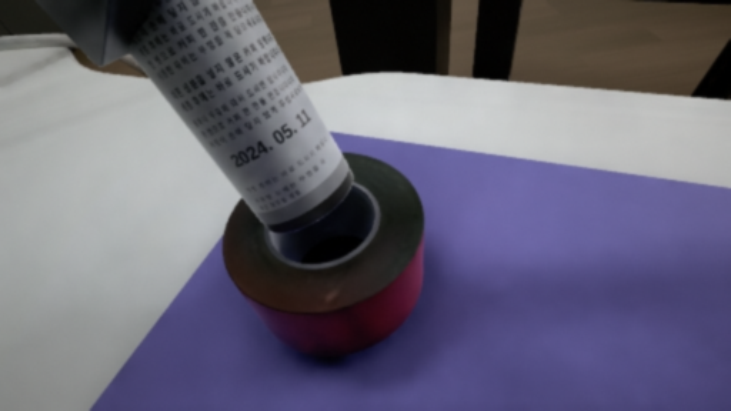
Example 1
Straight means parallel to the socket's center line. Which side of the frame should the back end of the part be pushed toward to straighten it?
Right
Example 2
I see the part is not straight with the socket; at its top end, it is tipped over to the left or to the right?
It is tipped to the left.
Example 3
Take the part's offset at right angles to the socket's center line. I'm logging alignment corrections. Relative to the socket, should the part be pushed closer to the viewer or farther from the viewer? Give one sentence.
It should be pushed farther from the viewer.
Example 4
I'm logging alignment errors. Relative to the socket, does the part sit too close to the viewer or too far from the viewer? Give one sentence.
It sits too close to the viewer.
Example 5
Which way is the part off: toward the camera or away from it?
Toward the camera, 1.4 mm.
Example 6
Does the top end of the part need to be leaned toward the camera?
Yes
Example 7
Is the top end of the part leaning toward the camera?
No
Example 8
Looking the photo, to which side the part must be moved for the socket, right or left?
Right
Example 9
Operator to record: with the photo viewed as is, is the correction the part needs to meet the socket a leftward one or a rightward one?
Rightward
